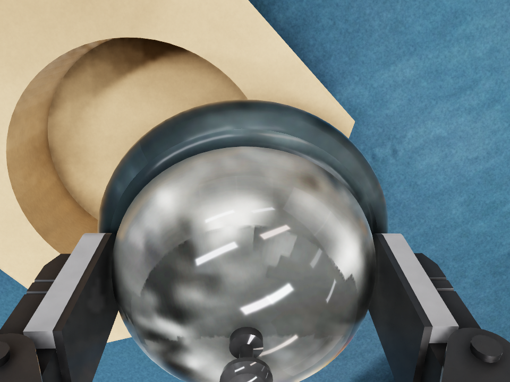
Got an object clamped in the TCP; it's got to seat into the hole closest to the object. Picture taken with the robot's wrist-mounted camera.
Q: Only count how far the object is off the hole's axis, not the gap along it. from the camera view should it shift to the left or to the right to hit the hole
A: to the left
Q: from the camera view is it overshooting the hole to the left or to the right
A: to the right
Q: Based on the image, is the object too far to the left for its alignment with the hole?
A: No
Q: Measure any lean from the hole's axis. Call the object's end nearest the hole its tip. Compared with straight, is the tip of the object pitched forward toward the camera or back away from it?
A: The tip is pitched forward toward the camera.
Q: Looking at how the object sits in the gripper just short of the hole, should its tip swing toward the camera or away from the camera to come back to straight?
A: Its tip should swing 4° away from the camera.
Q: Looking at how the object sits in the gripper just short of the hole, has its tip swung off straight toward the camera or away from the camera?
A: Its tip has swung 4° toward the camera.
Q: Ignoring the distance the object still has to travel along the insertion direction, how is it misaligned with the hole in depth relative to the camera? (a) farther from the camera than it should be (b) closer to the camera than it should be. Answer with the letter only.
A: a
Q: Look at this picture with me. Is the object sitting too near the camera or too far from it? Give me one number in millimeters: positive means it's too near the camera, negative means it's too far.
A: -2 mm
